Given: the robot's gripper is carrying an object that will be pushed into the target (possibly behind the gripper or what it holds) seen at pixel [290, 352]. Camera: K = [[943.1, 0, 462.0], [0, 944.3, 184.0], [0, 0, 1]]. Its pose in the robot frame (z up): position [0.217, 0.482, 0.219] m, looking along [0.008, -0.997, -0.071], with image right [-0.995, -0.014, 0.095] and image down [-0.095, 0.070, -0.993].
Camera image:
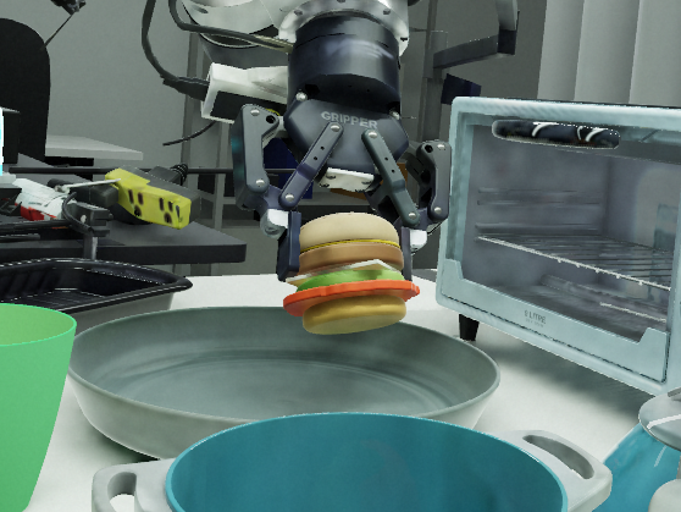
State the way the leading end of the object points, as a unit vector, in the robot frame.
[-0.23, 0.35, -0.91]
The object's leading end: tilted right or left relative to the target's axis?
Right
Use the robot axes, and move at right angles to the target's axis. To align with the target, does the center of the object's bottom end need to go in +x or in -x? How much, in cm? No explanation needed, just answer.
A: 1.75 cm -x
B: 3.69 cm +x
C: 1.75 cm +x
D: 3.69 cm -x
B
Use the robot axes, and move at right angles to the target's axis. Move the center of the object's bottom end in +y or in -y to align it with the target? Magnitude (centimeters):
Unclear from this view: somewhere between 0.30 cm -y and 0.80 cm +y. A closer look or another angle would help.
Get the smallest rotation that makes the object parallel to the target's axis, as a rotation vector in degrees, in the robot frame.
[-21, -14, 0]
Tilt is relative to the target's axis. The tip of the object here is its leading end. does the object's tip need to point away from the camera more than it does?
yes
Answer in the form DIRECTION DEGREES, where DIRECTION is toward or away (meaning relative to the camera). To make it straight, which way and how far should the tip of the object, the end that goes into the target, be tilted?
away 23
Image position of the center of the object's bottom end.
(355, 325)
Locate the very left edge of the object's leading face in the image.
(304, 331)
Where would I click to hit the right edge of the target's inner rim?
(494, 365)
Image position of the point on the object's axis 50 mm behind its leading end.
(346, 243)
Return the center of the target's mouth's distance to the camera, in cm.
57.5 cm
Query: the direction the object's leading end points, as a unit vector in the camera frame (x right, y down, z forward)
[0.14, 0.95, -0.29]
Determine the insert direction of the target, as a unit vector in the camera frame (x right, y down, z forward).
[-0.09, 0.99, 0.07]
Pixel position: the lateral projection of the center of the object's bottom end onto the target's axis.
(292, 319)
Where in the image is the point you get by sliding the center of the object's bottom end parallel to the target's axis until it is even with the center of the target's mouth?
(352, 358)
